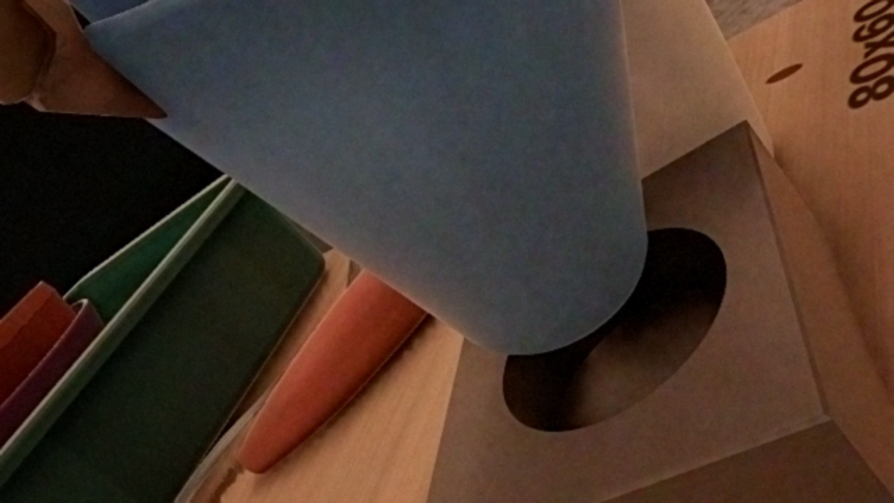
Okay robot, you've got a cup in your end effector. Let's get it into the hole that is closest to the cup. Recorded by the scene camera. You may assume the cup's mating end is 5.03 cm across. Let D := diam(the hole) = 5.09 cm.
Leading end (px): (548, 273)
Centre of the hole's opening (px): (605, 322)
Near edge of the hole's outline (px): (662, 384)
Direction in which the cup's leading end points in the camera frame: [0.46, 0.64, 0.61]
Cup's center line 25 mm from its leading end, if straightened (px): (470, 186)
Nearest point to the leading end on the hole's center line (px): (575, 287)
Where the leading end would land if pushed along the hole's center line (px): (577, 306)
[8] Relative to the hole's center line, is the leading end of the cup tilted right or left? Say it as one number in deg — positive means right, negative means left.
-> -8
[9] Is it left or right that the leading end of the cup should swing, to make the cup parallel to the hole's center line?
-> Right
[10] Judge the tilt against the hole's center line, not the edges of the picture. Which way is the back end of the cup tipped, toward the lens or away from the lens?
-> Toward the lens
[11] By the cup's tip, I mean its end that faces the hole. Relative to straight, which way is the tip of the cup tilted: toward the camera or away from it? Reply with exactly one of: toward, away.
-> away
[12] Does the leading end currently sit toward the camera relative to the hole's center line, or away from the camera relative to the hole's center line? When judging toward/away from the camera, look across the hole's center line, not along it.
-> Away
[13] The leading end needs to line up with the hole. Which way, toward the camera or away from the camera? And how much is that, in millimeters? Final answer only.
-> Toward, 12 mm
